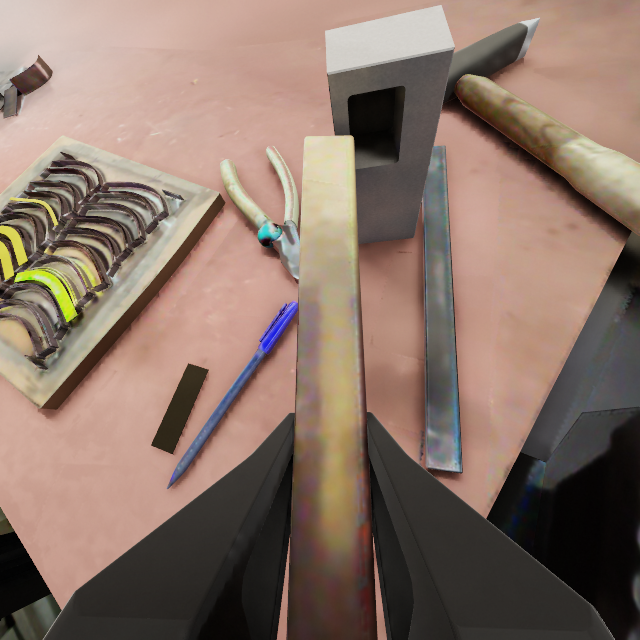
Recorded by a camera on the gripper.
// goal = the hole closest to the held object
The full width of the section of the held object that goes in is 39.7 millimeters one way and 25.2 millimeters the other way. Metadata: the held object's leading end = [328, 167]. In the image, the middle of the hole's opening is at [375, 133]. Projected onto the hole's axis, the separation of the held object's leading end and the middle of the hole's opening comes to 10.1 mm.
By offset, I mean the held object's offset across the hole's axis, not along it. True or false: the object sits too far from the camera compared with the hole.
True
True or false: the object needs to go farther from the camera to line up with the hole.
False
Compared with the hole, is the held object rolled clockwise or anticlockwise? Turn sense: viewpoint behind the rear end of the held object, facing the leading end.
clockwise
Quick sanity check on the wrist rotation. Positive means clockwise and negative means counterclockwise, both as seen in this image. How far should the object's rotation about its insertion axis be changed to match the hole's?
-8°
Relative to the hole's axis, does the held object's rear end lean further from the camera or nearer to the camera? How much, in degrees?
further, 1°
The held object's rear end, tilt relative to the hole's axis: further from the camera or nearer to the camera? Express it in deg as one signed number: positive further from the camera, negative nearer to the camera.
1
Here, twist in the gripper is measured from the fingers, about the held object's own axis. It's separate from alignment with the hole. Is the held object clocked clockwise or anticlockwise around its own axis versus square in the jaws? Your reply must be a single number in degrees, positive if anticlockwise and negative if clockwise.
-2
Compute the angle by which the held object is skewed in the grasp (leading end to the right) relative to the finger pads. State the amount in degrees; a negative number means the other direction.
0
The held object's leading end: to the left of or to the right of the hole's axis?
left
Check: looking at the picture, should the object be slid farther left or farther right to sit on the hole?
Farther right
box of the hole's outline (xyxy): [346, 84, 406, 169]
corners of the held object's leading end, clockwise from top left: [304, 134], [354, 133], [348, 193], [308, 194]
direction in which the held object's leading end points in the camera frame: [0.01, -0.94, 0.35]
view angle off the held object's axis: 42°
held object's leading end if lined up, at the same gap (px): [377, 146]
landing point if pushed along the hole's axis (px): [328, 154]
